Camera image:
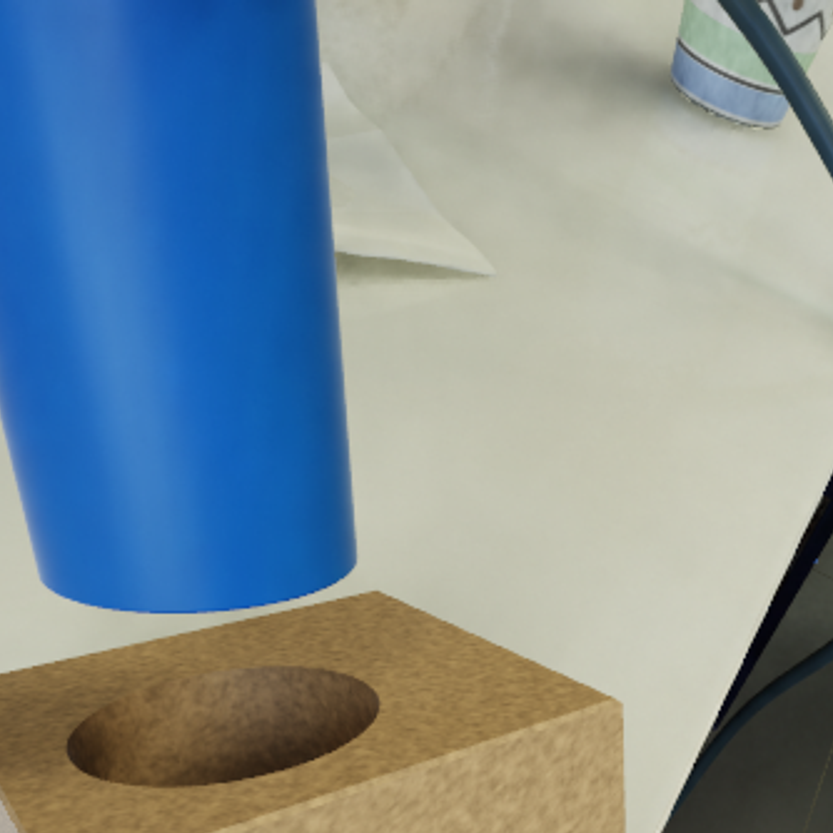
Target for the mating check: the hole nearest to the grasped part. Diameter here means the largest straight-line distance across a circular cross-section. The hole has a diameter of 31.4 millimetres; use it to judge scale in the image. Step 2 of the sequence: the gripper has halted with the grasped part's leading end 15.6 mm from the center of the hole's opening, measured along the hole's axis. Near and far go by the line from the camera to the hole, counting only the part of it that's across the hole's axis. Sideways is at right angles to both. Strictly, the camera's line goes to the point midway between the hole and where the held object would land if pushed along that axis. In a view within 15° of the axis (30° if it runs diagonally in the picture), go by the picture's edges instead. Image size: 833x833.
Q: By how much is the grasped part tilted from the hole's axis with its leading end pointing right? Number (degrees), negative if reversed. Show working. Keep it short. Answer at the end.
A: Leading end at (205, 564)
30 mm back along its center line: (151, 220)
If it were straight, that would be at (130, 220)
The difference has a component of 20.6 px right
At about 12.47 px/mm, that's 20.6 / 12.47 = 1.7 mm
Its rear end leans asin(1.7 / 30) = 3° that way, so its leading end points left
Answer: -3
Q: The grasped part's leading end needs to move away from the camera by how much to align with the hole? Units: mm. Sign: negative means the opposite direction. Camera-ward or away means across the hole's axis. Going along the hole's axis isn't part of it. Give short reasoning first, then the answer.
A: Leading end at (205, 564), hole at (229, 718)
Gap along the axis ≈ 15.6 mm
Pushed straight in, it lands at (237, 706)
Its miss has a component of 10.6 px away from the camera
Scale that way ≈ 3.42 px/mm
Offset = 10.6 / 3.42 = 3.1 mm
Answer: -3.1
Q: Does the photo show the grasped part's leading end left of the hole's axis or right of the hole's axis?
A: right
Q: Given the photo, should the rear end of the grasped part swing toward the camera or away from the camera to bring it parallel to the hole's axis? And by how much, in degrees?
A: away, 4°
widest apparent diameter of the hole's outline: 317 px
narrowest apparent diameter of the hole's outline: 111 px
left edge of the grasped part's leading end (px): (38, 575)
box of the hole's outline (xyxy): [66, 666, 380, 787]
